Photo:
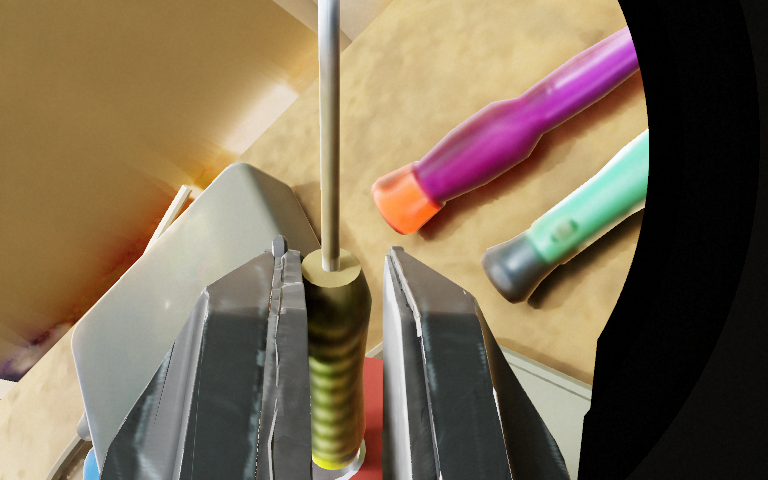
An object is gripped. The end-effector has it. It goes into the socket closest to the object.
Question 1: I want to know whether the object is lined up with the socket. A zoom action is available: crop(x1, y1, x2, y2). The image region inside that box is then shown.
crop(210, 250, 430, 470)
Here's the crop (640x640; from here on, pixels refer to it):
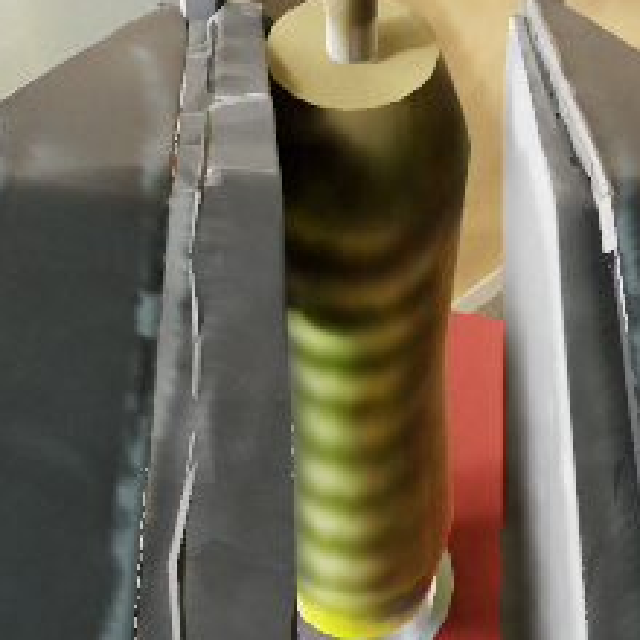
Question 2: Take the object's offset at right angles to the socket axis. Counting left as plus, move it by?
2 mm
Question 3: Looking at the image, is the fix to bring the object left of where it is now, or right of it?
The fix is to bring it left.
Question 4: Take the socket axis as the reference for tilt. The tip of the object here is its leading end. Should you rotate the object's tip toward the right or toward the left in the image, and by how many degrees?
Toward the right, 2°
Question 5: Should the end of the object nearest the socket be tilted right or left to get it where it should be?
right
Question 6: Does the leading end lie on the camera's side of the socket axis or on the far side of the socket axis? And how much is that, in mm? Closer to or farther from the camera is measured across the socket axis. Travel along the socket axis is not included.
0 mm
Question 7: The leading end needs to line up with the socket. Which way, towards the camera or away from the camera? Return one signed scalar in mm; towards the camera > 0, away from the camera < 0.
0
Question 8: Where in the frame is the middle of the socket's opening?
(331, 583)
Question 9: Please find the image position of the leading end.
(360, 578)
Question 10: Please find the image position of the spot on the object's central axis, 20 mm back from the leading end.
(356, 344)
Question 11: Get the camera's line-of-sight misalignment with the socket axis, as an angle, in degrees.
36
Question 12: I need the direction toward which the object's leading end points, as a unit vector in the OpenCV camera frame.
[-0.03, 0.76, 0.65]
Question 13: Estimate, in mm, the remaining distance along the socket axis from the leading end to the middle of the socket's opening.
0 mm
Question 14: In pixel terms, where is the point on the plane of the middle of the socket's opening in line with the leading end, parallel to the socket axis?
(360, 583)
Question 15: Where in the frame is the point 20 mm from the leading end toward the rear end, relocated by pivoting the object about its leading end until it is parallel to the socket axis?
(344, 344)
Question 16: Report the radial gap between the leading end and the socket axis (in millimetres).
2
